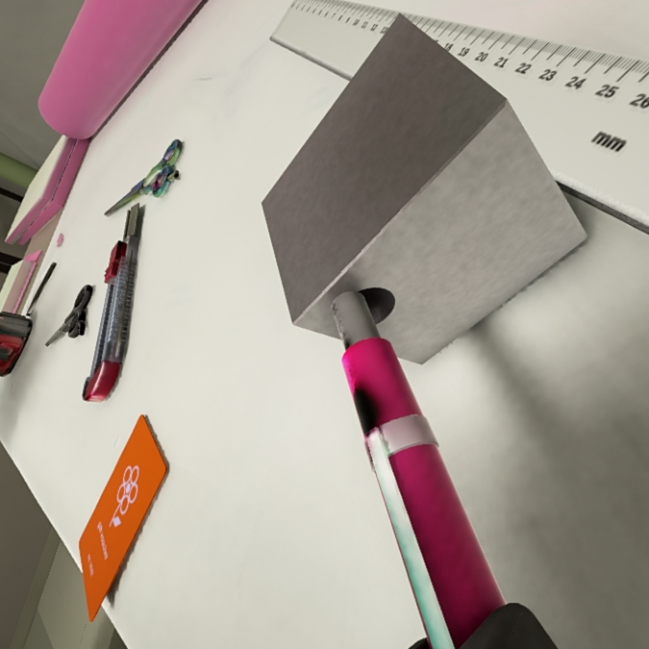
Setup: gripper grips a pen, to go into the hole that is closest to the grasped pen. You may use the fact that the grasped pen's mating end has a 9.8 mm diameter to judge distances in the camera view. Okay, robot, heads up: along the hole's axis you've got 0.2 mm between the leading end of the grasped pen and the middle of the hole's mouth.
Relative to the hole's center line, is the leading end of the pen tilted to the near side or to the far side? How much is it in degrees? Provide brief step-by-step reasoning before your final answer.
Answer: If it were straight, the pen would be seen about 50° from end-on
It's seen about 48° from end-on
Its tail end leans 50 - 48 = 2° to the near side, so its leading end points to the far side
Answer: far side, 2°

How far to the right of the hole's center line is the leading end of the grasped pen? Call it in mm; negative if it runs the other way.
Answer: -3.1

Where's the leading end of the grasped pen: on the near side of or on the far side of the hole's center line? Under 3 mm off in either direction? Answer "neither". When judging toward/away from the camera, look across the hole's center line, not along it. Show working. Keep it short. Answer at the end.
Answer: Leading end at (347, 302), hole at (366, 309)
Gap along the axis ≈ 0.2 mm
Pushed straight in, it lands at (347, 301)
Its miss has a component of 14.6 px to the near side
Scale that way ≈ 3.08 px/mm
Offset = 14.6 / 3.08 = 4.7 mm
Answer: near side

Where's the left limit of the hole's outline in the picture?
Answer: (338, 320)

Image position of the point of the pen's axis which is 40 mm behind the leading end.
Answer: (424, 506)

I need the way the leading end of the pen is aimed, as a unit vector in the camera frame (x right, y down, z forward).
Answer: [-0.32, -0.75, 0.58]

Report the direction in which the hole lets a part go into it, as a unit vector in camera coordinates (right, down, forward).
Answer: [-0.33, -0.77, 0.55]

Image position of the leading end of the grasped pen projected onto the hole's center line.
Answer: (366, 310)
